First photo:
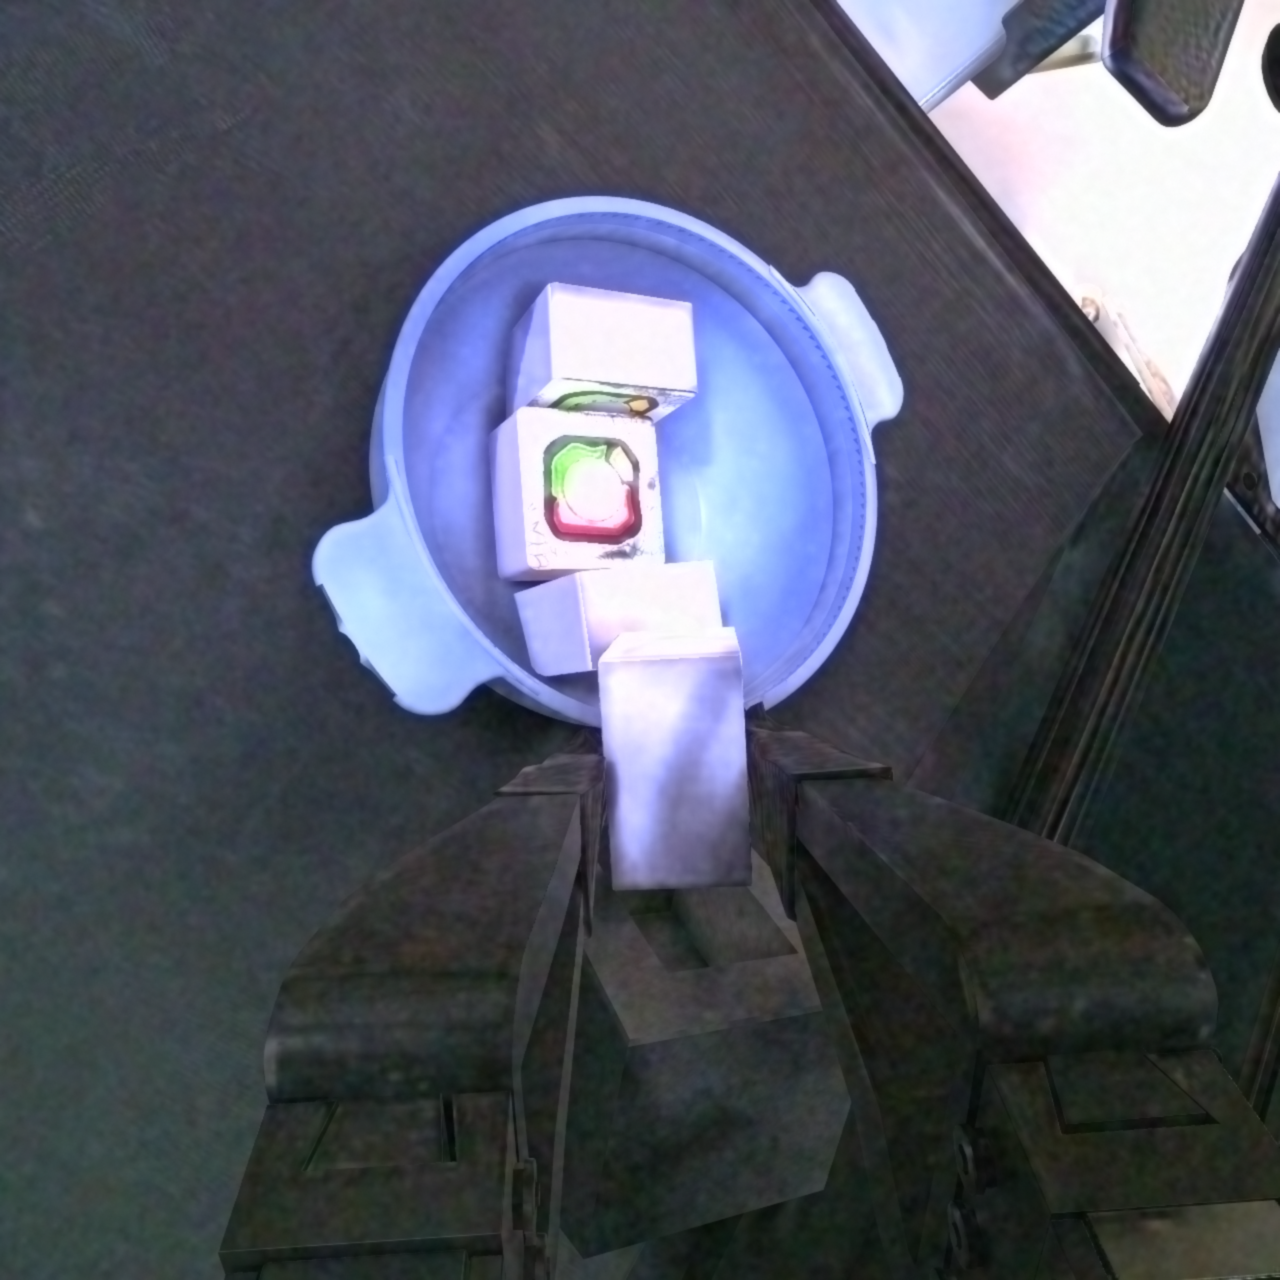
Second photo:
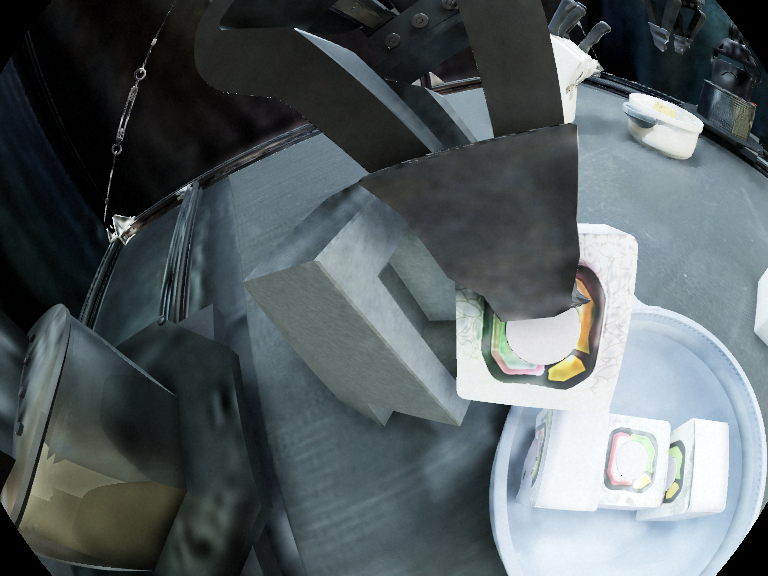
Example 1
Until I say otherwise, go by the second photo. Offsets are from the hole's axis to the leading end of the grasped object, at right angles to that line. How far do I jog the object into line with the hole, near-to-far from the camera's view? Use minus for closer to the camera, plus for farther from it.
-0.9 mm
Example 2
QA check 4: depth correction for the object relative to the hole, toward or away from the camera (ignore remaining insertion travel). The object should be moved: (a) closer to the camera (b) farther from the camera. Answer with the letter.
a
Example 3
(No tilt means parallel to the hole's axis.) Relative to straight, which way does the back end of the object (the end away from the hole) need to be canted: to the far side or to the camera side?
Camera side
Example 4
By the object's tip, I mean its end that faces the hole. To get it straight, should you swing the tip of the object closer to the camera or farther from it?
farther
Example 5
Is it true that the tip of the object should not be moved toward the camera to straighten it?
Yes
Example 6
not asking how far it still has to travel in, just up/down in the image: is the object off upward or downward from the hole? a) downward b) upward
a
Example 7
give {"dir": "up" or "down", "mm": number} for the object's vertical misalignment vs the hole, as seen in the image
{"dir": "down", "mm": 1.5}
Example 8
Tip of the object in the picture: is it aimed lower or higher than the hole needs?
higher
